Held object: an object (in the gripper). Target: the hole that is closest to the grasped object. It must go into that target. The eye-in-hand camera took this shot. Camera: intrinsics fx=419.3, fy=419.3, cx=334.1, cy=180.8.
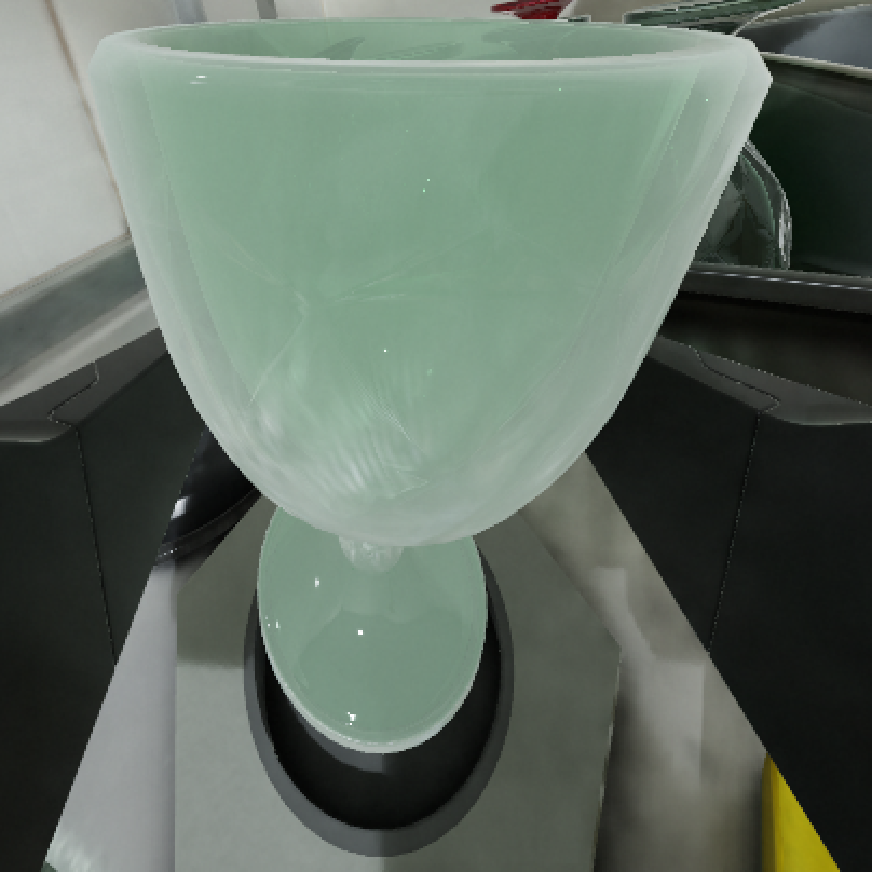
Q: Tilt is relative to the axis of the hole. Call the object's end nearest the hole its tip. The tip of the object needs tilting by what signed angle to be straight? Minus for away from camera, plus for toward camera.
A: +7°
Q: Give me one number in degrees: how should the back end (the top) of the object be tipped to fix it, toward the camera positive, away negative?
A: -7°
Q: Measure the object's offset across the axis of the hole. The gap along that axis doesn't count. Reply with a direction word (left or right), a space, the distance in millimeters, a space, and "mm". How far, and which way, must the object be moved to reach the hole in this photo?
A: left 2.1 mm
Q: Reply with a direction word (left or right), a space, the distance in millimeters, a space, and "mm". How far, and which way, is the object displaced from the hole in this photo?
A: right 2.1 mm
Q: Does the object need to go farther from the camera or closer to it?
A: Closer to the camera, by 6.5 mm.
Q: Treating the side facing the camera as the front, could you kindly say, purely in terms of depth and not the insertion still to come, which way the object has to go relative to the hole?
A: Toward the front
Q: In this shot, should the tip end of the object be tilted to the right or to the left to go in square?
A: It should be tilted to the right.
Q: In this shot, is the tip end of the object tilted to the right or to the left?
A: It's tilted to the left.
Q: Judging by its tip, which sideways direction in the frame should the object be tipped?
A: Right
